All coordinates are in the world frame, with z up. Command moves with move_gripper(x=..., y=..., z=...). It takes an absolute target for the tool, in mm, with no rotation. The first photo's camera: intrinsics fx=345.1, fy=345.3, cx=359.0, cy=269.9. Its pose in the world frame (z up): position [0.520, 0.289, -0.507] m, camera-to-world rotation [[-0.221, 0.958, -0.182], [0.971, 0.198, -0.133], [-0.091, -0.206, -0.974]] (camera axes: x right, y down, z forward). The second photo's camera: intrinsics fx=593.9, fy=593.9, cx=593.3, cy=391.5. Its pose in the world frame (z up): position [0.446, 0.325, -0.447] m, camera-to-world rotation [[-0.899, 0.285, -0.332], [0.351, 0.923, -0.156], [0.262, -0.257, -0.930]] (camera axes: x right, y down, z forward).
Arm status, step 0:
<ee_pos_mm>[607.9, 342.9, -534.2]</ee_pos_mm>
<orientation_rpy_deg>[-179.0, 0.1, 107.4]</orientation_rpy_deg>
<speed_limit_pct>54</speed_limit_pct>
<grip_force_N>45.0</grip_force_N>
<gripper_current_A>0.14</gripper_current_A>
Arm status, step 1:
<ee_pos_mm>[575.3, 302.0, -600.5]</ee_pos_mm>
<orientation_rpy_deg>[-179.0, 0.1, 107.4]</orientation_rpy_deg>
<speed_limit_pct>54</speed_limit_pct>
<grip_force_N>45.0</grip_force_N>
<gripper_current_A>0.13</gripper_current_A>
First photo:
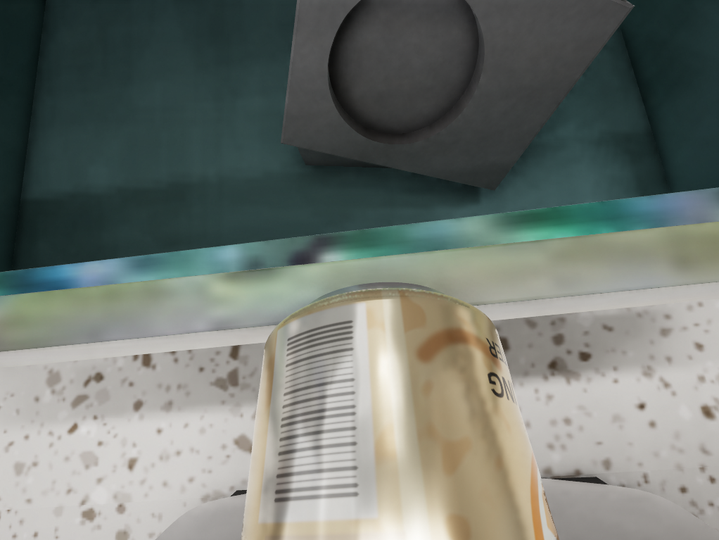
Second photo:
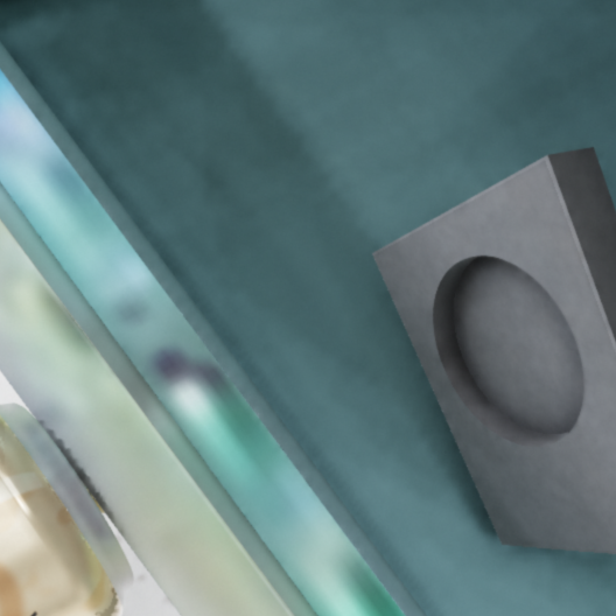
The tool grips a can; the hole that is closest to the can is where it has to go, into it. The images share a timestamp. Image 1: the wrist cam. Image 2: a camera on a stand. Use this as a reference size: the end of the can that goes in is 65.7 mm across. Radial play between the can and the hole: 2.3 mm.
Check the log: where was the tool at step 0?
[607.9, 342.9, -534.2]
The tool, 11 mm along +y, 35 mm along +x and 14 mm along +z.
move_gripper(x=610.3, y=313.0, z=-586.5)
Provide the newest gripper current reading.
0.13 A
